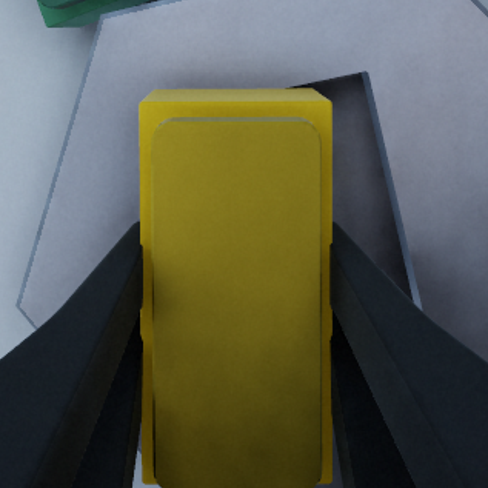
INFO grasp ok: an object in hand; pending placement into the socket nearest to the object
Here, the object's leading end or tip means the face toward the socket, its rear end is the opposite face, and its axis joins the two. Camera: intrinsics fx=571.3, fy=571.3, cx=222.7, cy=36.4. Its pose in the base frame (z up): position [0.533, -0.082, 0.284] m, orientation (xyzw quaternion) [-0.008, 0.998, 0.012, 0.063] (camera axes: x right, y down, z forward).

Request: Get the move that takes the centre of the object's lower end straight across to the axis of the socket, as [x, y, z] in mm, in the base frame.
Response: [-16.2, 1.1, 0.0]

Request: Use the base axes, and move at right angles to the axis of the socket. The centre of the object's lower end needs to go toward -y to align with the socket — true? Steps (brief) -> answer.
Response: Move to the right ≈ 16.2 mm, along [-1.00, 0.07, 0.00]
Move away from the viewer ≈ 0.0 mm, along [0.07, 1.00, 0.00]
y: 16.2 × 0.07 + 0.0 × 1.0 = 1.1 mm
Answer: no

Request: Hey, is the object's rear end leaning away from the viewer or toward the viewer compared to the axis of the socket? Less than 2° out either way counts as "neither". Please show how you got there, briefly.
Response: Leading end at (234, 249)
20 mm back along its center line: (236, 297)
If it were straight, that would be at (221, 297)
The difference has a component of 1.7 px toward the viewer
At about 6.04 px/mm, that's 1.7 / 6.04 = 0.3 mm
Its rear end leans asin(0.3 / 20) = 1° that way, so its leading end points away from the viewer
Answer: neither

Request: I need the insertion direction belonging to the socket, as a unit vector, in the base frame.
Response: [0.00, 0.00, -1.00]

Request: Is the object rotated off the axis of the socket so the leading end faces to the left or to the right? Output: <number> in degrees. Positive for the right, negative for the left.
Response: -7

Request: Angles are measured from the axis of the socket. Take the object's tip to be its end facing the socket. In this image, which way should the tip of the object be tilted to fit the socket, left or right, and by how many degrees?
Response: Right, 7 degrees

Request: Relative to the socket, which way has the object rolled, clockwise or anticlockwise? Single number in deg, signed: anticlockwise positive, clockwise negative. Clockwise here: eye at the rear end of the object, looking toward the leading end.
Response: -13

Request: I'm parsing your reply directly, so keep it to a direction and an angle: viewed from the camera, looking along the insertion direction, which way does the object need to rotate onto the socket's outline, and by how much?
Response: counterclockwise 13°
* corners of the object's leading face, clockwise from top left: (153, 89), (314, 88), (314, 407), (155, 408)
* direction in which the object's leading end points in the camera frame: [0.00, -0.02, 1.00]
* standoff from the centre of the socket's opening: 2.3 mm
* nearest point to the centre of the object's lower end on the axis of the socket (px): (317, 259)
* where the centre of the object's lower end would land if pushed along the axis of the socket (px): (235, 244)
